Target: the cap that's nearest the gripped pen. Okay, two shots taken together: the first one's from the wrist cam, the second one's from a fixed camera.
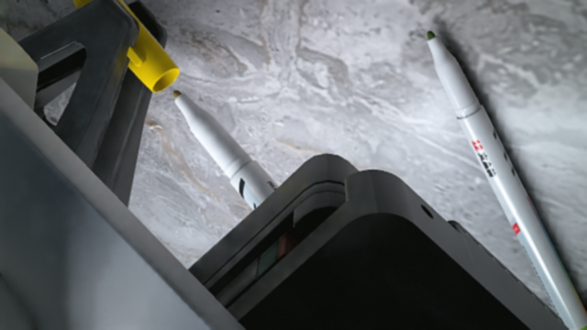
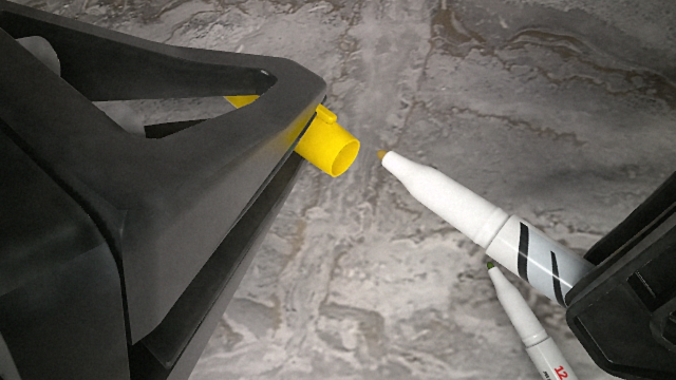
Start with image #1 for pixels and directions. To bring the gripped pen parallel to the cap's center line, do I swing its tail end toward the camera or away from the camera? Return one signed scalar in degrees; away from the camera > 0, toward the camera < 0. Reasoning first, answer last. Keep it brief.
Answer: If it were straight, the gripped pen would be seen about 70° from end-on
It's seen about 69° from end-on
Its tail end leans 70 - 69 = 1° toward the camera, so its leading end points away from the camera
Answer: +1
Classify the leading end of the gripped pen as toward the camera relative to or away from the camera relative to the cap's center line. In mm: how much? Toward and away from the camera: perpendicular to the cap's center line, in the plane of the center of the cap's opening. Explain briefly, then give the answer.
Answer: Image #1: leading end at [174, 90], cap at [166, 80]
Image #2: leading end at [377, 151], cap at [345, 158]
Let g be the gap along the axis, d the offset away from image #1's camera, and s the offset to the right in image #1
s ≈ -0.2 mm
In image #1 it looks 3.8 mm out along the axis: 0.93 g + 0.36 d = 3.8
In image #2 it looks -5.7 mm across the axis (down is positive): 0.95 d - 0.32 s = -5.7
Solving: g = 6.4 mm, d = -6.1 mm
Answer: Toward, 6.1 mm
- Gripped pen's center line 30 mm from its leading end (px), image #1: [237, 165]
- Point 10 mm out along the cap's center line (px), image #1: [186, 103]
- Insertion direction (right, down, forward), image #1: [-0.66, -0.74, 0.16]
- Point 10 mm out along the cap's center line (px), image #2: [377, 181]
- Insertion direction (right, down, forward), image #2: [-0.74, -0.57, 0.36]
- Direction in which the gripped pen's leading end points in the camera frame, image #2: [-0.74, -0.55, 0.38]
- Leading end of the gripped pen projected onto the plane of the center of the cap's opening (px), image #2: [356, 137]
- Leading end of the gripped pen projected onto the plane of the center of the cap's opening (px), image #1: [160, 75]
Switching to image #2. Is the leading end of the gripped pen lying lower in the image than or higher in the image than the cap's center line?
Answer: Higher
